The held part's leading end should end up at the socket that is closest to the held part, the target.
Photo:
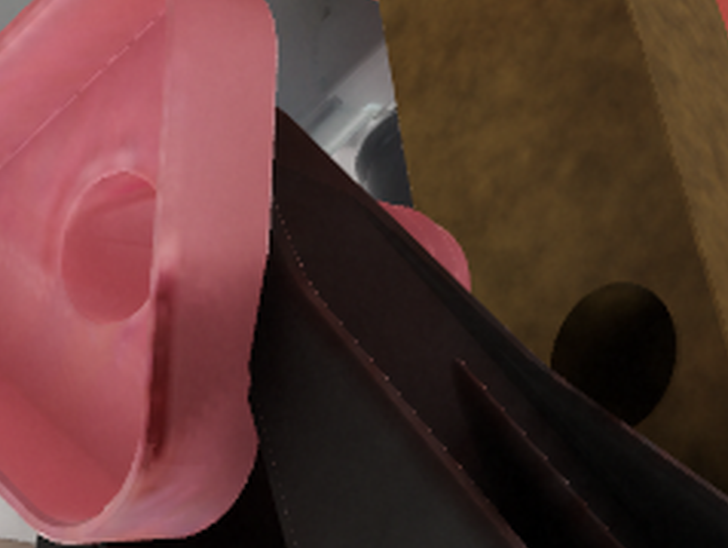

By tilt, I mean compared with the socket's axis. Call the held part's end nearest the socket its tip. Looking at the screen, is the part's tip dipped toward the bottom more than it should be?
No

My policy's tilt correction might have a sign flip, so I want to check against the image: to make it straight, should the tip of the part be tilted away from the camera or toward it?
The tip should be tilted toward the camera.

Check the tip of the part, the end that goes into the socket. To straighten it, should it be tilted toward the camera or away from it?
Toward the camera

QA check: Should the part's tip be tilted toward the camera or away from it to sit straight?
The tip should be tilted 9.2° toward the camera.

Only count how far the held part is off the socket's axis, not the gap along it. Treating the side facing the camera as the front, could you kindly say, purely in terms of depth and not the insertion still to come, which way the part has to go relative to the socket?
Toward the front
